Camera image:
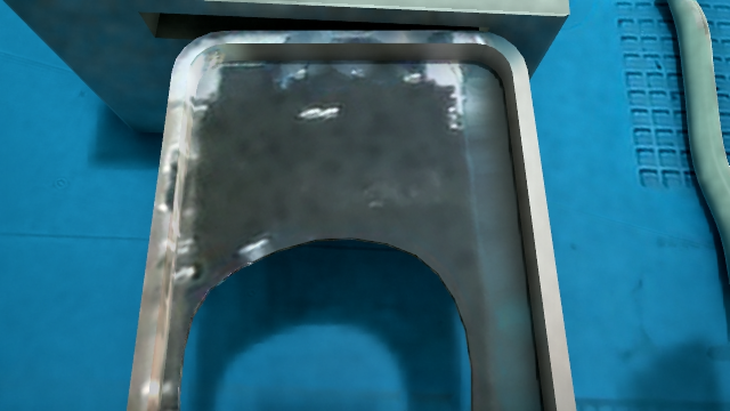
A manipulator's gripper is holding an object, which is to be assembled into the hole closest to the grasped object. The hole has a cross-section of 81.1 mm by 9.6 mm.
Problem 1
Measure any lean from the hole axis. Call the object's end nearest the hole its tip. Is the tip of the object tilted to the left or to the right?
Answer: The tip is tilted to the left.
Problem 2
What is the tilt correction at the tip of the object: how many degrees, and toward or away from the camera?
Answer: 2° toward the camera
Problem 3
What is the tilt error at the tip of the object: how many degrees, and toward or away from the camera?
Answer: 2° away from the camera
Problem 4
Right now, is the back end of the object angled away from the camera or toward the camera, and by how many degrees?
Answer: Toward the camera, 2 degrees
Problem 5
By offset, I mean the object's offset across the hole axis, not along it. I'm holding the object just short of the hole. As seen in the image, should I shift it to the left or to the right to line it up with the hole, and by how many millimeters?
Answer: To the left, 8.6 mm
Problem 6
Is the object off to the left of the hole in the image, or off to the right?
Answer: It's off to the right.
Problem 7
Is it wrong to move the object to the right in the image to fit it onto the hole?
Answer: Yes
